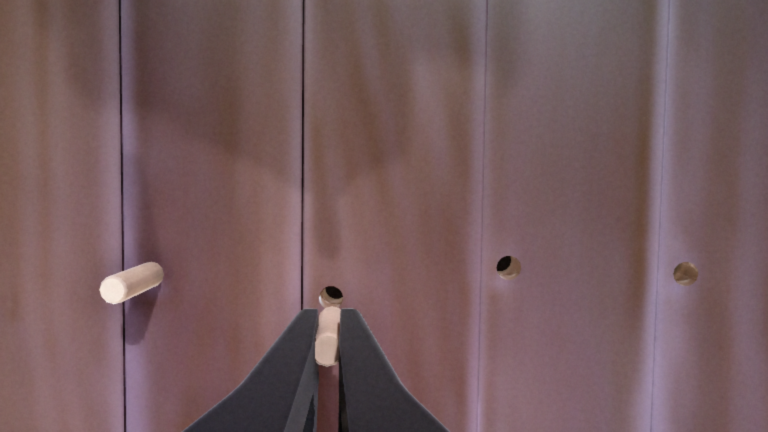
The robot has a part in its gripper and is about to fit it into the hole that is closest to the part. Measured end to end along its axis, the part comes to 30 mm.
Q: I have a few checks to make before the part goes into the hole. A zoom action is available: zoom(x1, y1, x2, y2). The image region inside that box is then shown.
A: zoom(270, 270, 380, 380)
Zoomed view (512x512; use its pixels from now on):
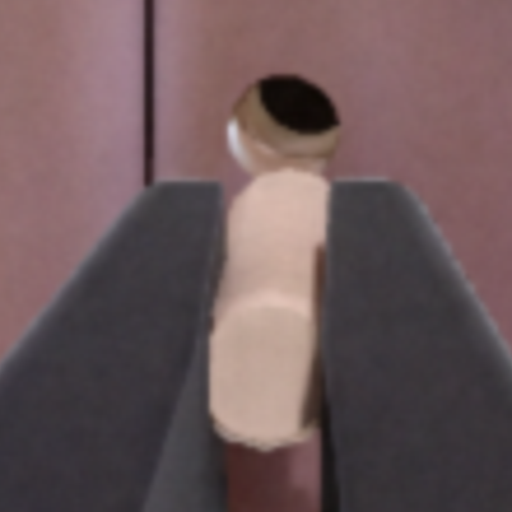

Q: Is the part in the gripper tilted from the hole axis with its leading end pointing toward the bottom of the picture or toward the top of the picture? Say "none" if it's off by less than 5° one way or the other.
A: none

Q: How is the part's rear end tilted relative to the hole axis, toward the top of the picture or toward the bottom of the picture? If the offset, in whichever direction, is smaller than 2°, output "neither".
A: Up

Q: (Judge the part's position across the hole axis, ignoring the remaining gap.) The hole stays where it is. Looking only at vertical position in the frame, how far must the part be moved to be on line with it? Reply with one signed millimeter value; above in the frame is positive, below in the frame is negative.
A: +2.4 mm

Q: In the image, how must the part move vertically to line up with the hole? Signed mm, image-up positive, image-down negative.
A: +2.4 mm

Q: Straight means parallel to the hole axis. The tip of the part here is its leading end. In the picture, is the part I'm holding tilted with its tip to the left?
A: Yes

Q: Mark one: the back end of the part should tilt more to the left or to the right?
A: left
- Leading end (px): (289, 229)
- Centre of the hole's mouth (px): (283, 130)
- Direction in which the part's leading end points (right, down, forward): [-0.06, 0.00, 1.00]

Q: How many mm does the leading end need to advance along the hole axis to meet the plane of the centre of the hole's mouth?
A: Hard to tell when looking along the axis: roughly 3 to 19 mm. A side view would settle it.
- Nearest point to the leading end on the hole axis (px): (259, 177)
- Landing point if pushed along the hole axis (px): (311, 179)
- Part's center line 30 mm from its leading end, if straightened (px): (199, 432)
